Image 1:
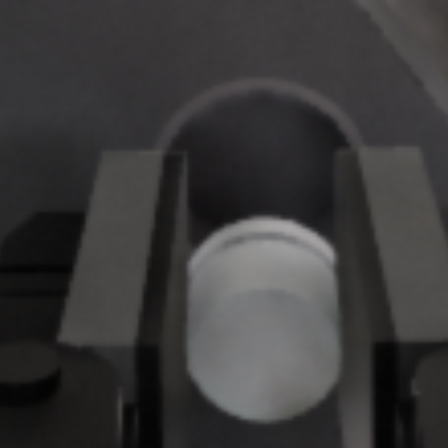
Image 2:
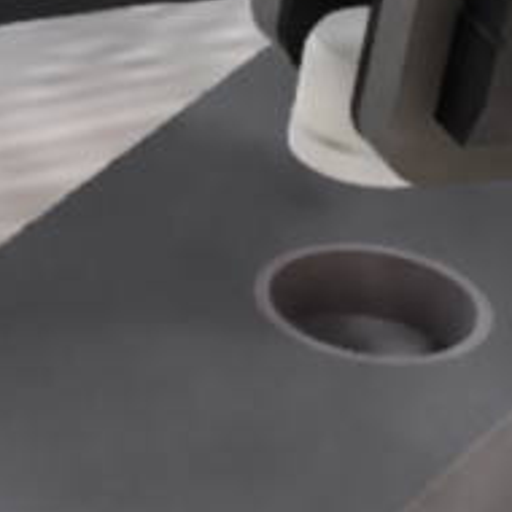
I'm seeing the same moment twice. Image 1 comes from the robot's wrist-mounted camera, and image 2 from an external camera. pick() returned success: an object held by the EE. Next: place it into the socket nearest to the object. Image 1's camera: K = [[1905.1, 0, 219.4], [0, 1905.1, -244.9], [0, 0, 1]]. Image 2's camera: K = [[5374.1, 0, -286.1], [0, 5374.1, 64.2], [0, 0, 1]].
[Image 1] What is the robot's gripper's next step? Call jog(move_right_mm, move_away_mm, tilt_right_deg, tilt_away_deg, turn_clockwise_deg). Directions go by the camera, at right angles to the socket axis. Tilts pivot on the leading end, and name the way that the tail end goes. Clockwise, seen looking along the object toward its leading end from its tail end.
jog(-0.4, -2.8, 0, 0, 0)
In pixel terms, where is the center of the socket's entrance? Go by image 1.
x=259, y=181
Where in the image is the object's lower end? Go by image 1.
x=264, y=292
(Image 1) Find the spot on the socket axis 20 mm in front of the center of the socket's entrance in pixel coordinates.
x=259, y=286
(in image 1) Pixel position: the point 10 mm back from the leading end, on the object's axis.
x=264, y=354
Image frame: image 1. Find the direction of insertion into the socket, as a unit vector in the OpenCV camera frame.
[0.02, -0.21, 0.98]
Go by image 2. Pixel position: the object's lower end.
x=369, y=147
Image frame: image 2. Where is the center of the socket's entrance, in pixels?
x=373, y=302
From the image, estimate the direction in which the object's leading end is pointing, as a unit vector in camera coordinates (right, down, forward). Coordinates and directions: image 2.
[-0.06, 0.89, 0.46]
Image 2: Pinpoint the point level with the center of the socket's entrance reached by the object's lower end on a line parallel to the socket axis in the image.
x=346, y=308
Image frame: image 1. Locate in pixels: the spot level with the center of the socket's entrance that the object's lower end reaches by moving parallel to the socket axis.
x=264, y=209
